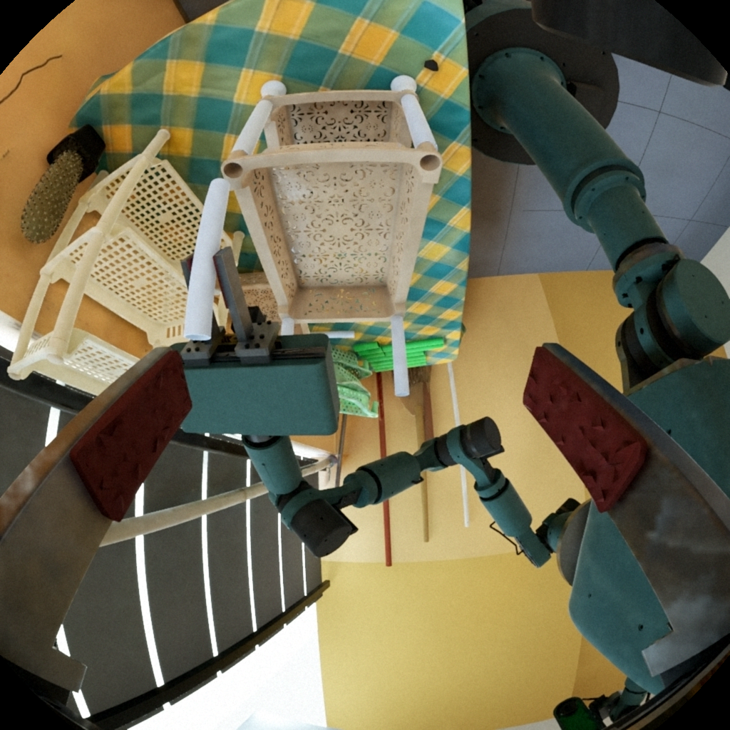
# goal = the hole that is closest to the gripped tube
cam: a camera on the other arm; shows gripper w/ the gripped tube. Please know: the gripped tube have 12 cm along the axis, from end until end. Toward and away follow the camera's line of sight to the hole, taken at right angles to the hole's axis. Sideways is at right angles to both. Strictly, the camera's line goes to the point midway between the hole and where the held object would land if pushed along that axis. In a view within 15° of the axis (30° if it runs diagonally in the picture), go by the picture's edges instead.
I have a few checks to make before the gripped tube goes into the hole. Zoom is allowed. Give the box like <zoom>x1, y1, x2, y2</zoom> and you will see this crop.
<zoom>120, 140, 250, 270</zoom>
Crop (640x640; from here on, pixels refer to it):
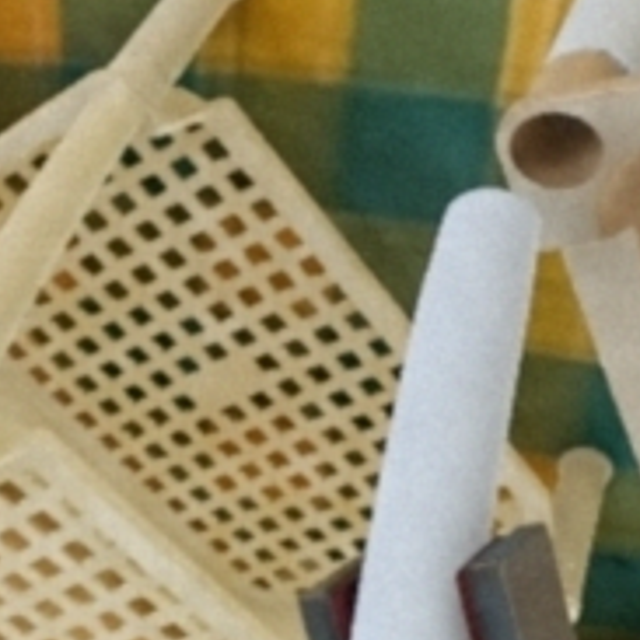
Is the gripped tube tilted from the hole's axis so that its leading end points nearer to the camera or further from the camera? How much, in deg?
Nearer, 11.5°
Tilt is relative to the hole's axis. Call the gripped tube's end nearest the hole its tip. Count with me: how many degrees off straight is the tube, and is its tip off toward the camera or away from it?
11.5 degrees, toward the camera.
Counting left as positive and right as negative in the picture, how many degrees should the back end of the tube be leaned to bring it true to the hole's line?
7.6°
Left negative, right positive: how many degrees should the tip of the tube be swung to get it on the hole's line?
7.6°
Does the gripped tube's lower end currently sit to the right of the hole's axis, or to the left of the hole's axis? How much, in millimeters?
Left, 5.2 mm
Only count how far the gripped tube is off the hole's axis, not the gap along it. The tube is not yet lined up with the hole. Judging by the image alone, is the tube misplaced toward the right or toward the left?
Toward the left
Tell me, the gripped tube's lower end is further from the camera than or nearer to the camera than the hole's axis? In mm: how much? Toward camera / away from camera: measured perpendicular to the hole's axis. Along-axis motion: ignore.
Further, 4.3 mm
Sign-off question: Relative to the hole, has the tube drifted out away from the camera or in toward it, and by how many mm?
Out away from the camera, 4.3 mm
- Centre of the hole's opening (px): (556, 150)
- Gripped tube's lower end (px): (494, 218)
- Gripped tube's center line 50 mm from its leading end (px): (438, 488)
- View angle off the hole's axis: 37.4°
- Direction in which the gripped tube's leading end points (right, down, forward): [-0.02, -0.99, 0.13]
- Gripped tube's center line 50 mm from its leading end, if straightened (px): (407, 439)
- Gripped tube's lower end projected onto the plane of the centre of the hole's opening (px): (519, 159)
